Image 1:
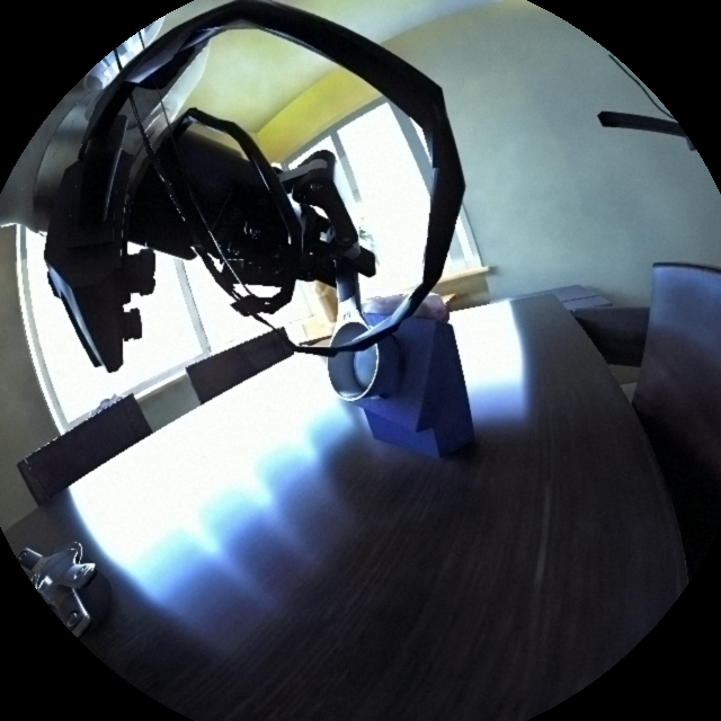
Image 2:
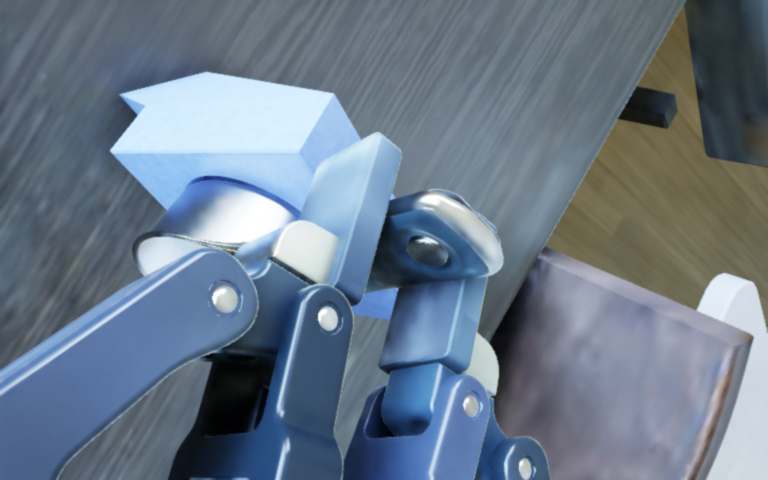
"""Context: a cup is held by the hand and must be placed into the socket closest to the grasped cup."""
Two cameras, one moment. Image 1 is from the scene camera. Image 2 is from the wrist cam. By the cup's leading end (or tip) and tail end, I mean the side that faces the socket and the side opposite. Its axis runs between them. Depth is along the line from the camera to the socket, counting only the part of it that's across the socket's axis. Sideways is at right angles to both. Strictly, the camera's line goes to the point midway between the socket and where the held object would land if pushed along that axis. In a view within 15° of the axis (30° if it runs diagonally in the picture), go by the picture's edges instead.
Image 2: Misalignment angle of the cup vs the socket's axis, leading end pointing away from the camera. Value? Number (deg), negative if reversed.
2
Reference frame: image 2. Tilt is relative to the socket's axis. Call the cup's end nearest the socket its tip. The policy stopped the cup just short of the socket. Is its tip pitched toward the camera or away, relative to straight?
Its tip is pitched away from the camera.
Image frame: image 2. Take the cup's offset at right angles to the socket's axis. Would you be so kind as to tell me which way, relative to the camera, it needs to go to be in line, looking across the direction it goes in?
Away from the camera
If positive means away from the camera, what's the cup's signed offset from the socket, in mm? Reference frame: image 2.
-3.0 mm
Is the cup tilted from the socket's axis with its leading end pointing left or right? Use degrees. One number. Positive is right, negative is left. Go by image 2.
0
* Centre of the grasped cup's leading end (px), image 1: [374, 362]
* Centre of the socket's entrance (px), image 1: [377, 365]
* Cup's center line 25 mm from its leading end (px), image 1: [349, 360]
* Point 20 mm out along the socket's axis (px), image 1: [358, 364]
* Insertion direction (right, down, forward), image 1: [0.74, 0.02, 0.67]
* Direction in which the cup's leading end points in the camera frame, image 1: [0.75, 0.06, 0.66]
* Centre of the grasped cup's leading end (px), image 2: [258, 234]
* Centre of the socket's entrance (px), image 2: [261, 233]
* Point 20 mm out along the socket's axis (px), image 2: [231, 283]
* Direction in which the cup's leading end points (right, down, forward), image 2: [0.36, -0.77, 0.52]
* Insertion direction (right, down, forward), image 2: [0.38, -0.79, 0.49]
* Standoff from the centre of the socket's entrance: 2.2 mm
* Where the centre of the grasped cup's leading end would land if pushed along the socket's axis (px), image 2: [261, 228]
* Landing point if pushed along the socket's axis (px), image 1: [375, 362]
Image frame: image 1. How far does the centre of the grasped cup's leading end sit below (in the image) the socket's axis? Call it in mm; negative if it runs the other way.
-2.2
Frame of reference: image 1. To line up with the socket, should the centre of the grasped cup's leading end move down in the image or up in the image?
Down
